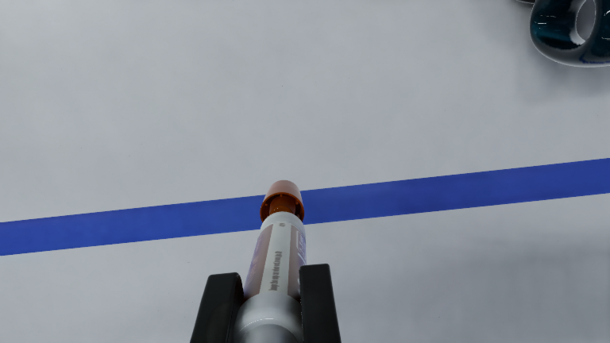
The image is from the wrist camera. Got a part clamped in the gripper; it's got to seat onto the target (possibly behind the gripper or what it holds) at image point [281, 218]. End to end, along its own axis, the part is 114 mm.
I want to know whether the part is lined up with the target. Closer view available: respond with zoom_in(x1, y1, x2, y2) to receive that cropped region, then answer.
zoom_in(220, 170, 340, 290)
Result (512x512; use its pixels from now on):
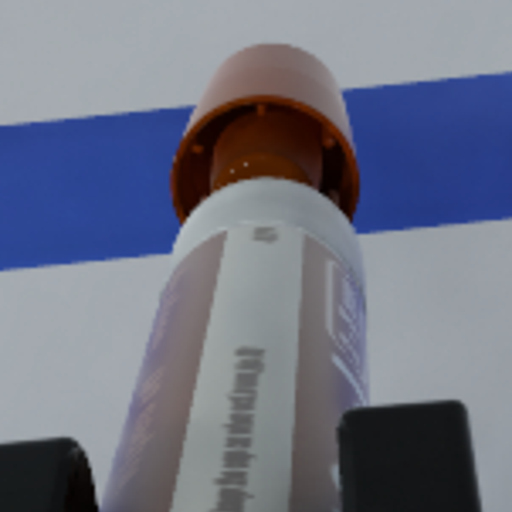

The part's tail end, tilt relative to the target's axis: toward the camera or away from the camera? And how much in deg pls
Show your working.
If it were straight, the part would be seen about 23° from end-on
It's seen about 15° from end-on
Its tail end leans 23 - 15 = 8° toward the camera, so its leading end points away from the camera
Final answer: toward, 8°

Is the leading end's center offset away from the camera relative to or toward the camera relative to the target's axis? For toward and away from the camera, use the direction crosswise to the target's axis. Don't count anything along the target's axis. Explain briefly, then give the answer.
Leading end at (267, 271), target at (262, 206)
Gap along the axis ≈ 6.3 mm
Pushed straight on, it lands at (270, 244)
Its miss has a component of 37.2 px away from the camera
Scale that way ≈ 9.98 px/mm
Offset = 37.2 / 9.98 = 3.7 mm
Final answer: away

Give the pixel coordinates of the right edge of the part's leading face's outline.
(363, 282)

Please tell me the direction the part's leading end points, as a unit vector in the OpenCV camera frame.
[-0.02, -0.14, 0.99]

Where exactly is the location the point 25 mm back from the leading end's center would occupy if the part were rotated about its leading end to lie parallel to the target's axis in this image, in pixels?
(253, 396)
